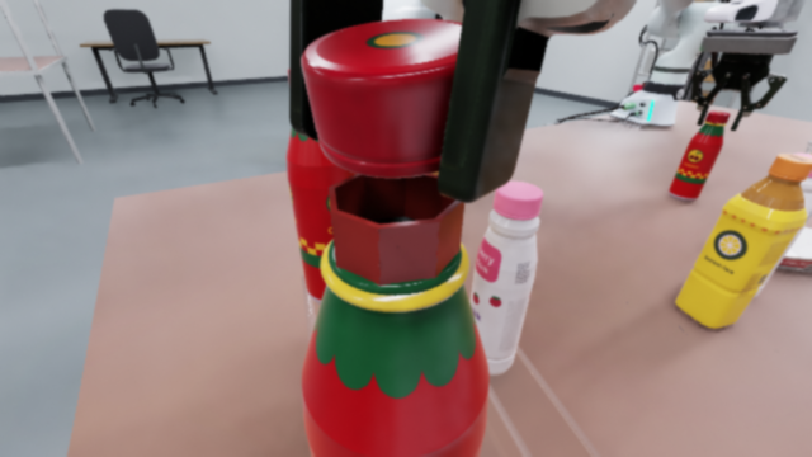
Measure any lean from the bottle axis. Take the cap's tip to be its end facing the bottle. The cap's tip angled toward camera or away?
away
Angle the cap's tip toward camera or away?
toward
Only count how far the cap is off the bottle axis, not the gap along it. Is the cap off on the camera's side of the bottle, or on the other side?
the other side
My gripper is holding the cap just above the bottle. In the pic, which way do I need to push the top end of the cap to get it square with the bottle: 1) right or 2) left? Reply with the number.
1
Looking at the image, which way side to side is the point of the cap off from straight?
Right
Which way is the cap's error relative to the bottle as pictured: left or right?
Right
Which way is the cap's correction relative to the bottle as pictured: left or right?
Left
